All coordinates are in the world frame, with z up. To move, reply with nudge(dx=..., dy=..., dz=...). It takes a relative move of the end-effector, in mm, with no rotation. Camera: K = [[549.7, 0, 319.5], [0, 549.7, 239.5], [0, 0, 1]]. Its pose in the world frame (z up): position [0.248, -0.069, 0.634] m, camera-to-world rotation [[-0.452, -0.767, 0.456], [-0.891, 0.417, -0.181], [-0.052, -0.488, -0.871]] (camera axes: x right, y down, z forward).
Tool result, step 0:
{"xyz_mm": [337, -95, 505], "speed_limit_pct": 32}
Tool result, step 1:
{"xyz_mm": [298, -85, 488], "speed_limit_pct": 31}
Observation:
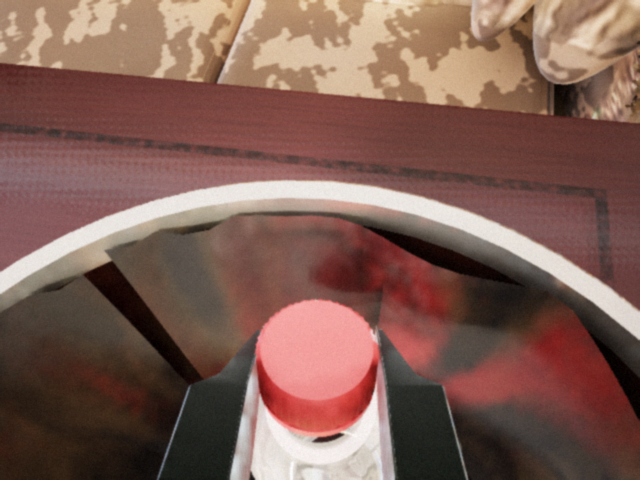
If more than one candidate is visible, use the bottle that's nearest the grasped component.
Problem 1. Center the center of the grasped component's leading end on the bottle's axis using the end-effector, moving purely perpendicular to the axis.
nudge(dx=-2, dy=1, dz=0)
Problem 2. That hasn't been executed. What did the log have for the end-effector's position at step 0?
[337, -95, 505]
